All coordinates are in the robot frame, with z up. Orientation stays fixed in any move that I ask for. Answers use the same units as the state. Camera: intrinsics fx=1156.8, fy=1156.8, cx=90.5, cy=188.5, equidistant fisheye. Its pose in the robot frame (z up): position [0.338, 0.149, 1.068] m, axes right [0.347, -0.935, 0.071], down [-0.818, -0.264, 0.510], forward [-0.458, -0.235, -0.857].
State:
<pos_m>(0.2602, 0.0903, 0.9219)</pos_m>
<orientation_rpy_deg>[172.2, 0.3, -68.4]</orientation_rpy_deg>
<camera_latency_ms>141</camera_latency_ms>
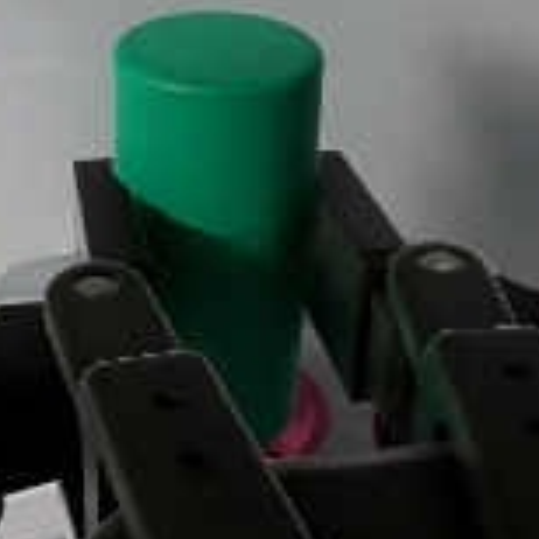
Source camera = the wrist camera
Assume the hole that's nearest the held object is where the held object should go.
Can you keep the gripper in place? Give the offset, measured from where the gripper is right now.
(0.0000, 0.0000, 0.0000)
